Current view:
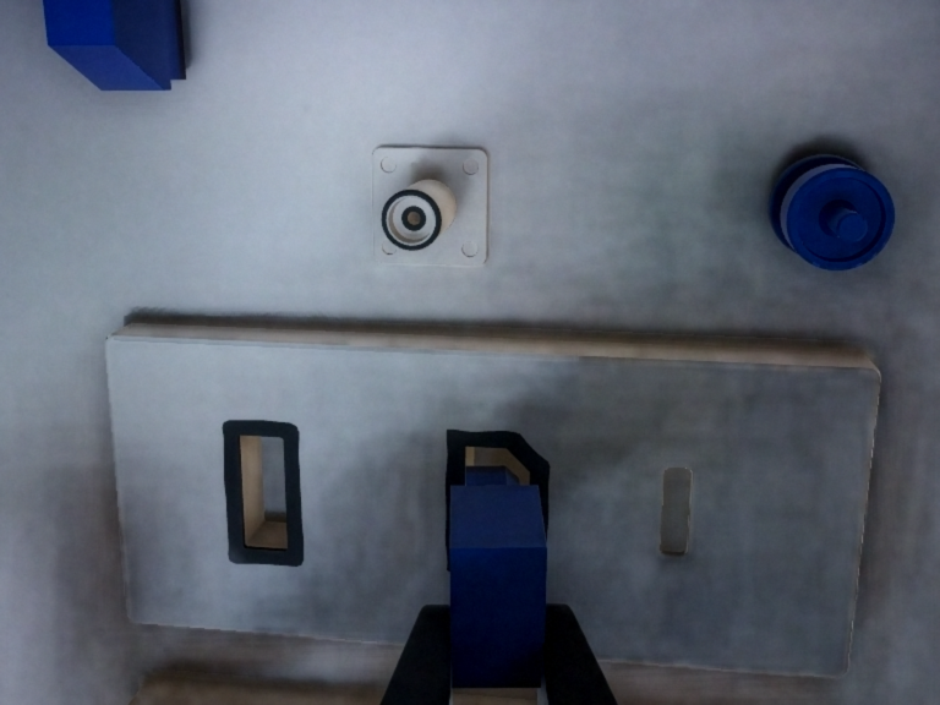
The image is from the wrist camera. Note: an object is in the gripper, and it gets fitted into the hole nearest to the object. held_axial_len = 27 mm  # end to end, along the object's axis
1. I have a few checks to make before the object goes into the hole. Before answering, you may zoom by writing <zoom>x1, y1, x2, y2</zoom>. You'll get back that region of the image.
<zoom>410, 420, 660, 670</zoom>
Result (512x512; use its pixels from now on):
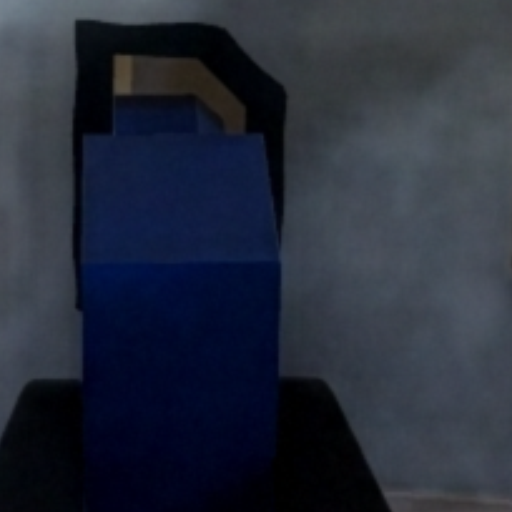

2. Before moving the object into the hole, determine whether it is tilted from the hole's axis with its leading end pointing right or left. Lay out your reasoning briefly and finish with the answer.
Leading end at (167, 196)
20 mm back along its center line: (175, 349)
If it were straight, that would be at (133, 321)
The difference has a component of 48.2 px right
At about 15.56 px/mm, that's 48.2 / 15.56 = 3.1 mm
Its back end leans asin(3.1 / 20) = 9° that way, so its leading end points left
So: Left

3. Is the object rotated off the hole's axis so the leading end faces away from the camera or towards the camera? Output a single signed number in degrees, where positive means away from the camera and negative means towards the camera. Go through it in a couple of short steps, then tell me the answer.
Leading end at (167, 196)
20 mm back along its center line: (175, 349)
If it were straight, that would be at (133, 321)
The difference has a component of 17.1 px away from the camera
At about 13.99 px/mm, that's 17.1 / 13.99 = 1.2 mm
Its back end leans asin(1.2 / 20) = 3° that way, so its leading end points towards the camera
So: -3

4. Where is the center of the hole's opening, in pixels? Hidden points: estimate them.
(177, 174)

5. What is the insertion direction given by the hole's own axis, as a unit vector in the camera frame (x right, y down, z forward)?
[0.13, -0.25, 0.96]

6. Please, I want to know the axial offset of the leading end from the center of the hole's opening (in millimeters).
3.9 mm

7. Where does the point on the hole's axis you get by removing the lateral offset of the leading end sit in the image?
(171, 195)

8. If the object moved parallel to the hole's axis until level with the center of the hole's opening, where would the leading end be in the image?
(173, 175)

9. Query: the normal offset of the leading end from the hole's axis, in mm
0.3 mm
